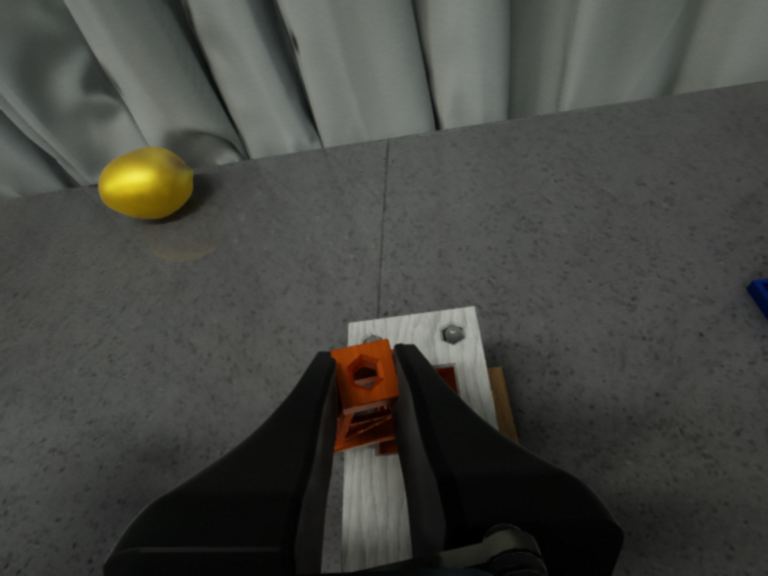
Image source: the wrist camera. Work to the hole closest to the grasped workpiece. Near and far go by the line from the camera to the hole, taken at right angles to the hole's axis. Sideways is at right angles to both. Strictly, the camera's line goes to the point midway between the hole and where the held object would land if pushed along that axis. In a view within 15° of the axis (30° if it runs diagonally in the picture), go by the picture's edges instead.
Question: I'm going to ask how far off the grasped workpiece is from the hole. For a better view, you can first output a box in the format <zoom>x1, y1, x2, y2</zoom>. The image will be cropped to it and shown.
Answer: <zoom>190, 250, 510, 570</zoom>
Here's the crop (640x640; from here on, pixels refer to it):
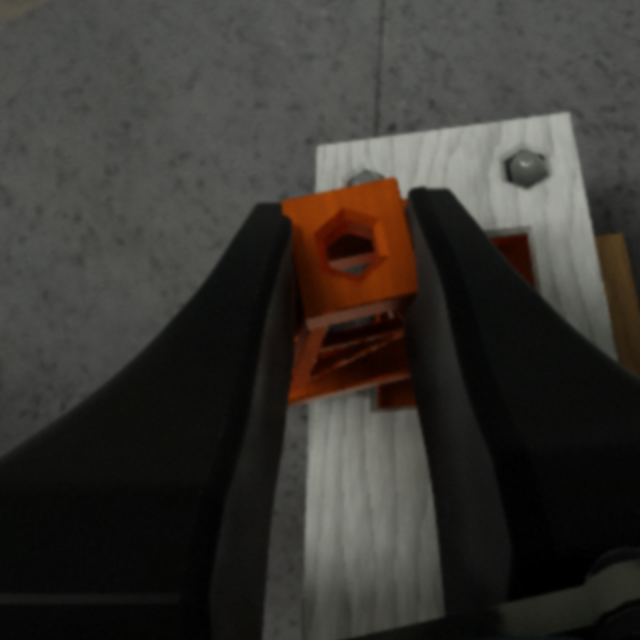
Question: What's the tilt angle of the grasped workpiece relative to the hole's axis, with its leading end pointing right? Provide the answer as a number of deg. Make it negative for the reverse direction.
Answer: -8
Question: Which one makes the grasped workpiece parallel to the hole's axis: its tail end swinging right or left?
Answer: Left
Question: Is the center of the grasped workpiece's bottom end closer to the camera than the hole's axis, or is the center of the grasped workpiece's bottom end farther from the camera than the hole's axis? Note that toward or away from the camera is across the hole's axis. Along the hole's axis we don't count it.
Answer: Farther
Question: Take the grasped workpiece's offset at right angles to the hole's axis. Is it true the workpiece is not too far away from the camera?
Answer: No
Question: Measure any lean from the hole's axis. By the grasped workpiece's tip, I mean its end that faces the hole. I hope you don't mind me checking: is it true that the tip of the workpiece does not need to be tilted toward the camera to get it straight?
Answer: No
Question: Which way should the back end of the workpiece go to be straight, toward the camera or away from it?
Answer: Away from the camera, by 16°.
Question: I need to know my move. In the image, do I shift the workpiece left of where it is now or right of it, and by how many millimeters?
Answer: Right of it, 16.5 mm
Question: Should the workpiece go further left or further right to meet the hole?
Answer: right
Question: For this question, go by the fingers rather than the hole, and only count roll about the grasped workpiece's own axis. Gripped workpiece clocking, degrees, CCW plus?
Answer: +11°
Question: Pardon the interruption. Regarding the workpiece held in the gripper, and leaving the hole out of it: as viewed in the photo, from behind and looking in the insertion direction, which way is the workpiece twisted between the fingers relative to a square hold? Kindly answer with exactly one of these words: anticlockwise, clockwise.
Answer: anticlockwise
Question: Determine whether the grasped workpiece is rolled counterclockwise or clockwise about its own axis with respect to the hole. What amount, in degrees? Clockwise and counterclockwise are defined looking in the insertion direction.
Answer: Counterclockwise, 11 degrees
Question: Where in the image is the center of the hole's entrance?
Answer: (454, 314)
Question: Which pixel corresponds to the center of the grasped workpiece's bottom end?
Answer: (350, 304)
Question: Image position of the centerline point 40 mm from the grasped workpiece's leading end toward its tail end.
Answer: (351, 246)
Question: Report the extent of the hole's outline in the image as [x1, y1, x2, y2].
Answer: [370, 227, 553, 409]
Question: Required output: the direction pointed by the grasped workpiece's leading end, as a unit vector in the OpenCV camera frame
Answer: [-0.05, 0.45, 0.89]
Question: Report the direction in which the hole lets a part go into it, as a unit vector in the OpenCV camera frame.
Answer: [0.20, 0.59, 0.78]
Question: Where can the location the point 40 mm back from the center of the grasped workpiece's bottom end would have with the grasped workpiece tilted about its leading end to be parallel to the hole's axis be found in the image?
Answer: (285, 201)
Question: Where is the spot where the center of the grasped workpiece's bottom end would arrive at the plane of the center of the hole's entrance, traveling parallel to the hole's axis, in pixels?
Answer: (360, 320)
